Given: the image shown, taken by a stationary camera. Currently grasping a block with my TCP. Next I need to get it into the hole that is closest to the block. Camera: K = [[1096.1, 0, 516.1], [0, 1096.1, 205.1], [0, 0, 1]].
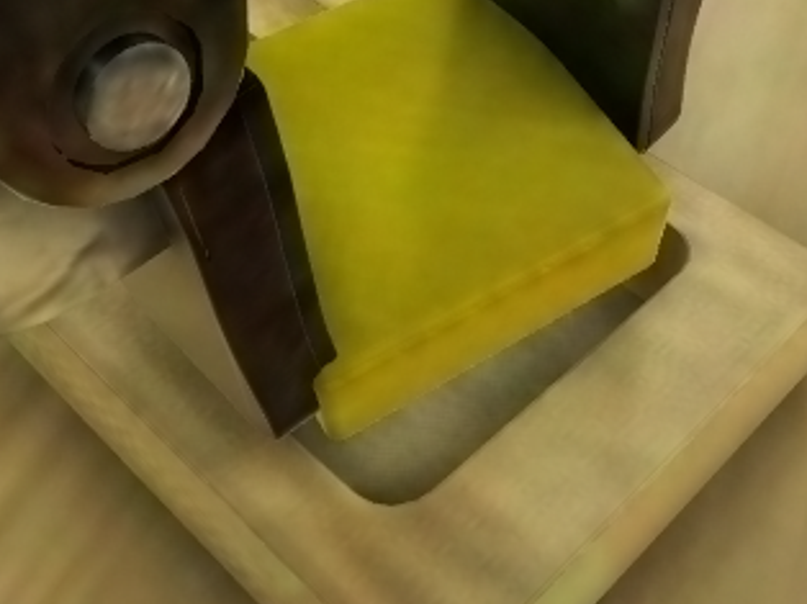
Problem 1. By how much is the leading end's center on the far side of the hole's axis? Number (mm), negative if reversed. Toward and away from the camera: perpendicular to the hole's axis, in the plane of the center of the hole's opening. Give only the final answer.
-0.2
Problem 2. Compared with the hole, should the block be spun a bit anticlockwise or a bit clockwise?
anticlockwise
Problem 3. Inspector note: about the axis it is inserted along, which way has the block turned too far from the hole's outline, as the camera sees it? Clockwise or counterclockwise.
clockwise
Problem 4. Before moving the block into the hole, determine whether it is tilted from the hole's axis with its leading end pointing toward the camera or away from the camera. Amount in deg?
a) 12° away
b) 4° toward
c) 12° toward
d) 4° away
a
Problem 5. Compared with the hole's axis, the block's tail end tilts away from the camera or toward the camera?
Toward
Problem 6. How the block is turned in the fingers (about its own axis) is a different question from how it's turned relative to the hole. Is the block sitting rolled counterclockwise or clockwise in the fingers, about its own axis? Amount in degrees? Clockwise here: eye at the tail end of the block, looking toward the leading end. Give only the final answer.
11° clockwise
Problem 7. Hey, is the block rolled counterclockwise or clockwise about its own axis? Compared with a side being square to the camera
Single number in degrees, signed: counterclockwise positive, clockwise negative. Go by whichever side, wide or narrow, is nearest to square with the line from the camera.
26
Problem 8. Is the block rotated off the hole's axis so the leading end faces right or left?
Right
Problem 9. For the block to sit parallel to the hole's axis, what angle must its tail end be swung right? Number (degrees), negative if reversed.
2
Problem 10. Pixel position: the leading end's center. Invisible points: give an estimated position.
(408, 212)
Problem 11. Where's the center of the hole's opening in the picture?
(404, 247)
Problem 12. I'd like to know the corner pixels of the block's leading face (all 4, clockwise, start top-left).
(167, 162), (466, 28), (659, 265), (333, 450)
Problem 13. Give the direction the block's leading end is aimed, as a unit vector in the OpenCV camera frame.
[-0.04, 0.55, 0.83]
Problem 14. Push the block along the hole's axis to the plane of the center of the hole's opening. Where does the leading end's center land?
(409, 249)
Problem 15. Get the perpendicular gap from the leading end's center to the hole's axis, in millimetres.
0.5
